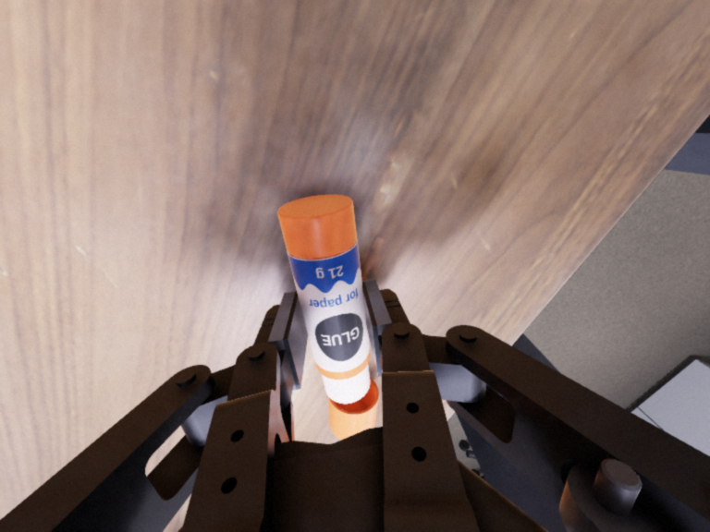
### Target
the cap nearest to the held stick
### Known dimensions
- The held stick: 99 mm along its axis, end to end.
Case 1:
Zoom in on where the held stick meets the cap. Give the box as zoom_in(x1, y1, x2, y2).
zoom_in(240, 250, 450, 460)
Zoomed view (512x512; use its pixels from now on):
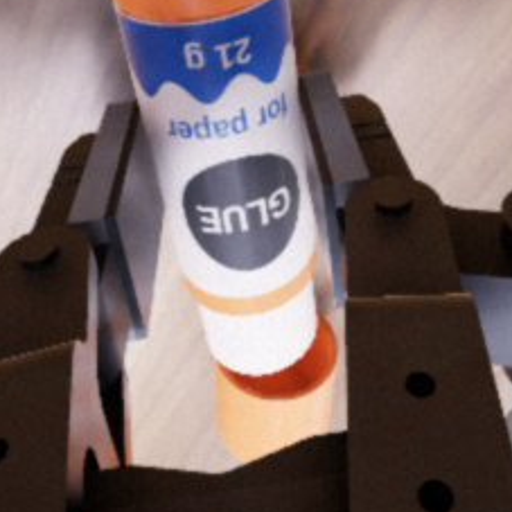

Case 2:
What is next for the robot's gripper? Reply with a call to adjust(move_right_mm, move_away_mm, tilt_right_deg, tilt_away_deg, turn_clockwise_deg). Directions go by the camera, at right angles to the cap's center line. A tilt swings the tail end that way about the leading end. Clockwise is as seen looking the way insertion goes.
adjust(3.6, 0.4, 8, 3, 0)

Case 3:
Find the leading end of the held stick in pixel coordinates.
(261, 324)

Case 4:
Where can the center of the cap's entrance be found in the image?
(276, 344)

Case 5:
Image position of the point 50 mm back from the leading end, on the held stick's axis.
(229, 145)

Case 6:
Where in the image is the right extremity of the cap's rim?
(332, 346)

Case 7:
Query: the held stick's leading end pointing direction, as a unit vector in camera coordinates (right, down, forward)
[0.11, 0.87, 0.49]

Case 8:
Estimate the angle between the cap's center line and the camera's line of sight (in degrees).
39°

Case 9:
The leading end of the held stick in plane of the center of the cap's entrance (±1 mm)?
no

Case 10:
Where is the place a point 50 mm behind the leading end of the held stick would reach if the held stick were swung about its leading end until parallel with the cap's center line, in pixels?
(268, 137)

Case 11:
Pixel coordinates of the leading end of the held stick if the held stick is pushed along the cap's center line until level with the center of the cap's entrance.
(260, 344)
